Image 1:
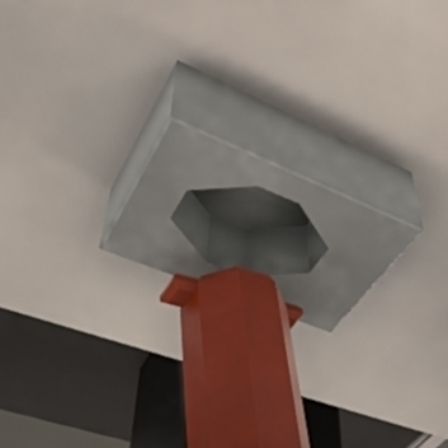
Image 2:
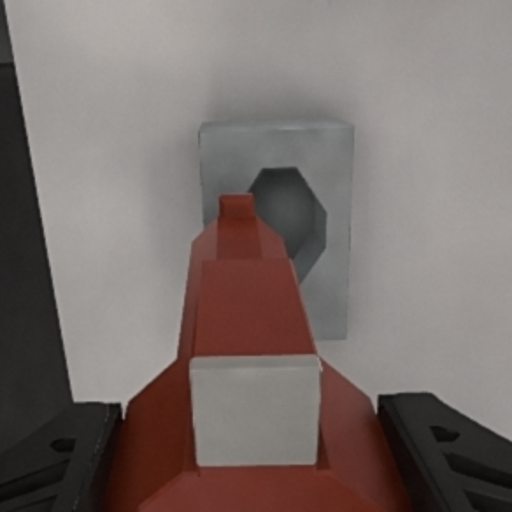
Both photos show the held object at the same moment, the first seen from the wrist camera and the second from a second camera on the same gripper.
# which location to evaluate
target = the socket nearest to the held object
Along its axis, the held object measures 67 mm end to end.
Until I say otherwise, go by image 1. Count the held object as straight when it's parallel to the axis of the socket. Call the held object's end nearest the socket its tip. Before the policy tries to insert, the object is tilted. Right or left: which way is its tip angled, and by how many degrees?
Left, 6 degrees

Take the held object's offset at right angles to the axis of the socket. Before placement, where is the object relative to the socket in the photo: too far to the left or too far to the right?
It's too far to the left.

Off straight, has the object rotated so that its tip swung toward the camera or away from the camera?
Toward the camera

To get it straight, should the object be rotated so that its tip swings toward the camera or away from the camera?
Away from the camera

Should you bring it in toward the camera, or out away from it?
In toward the camera

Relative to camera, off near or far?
Far

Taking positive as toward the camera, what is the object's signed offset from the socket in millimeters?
-10.0 mm
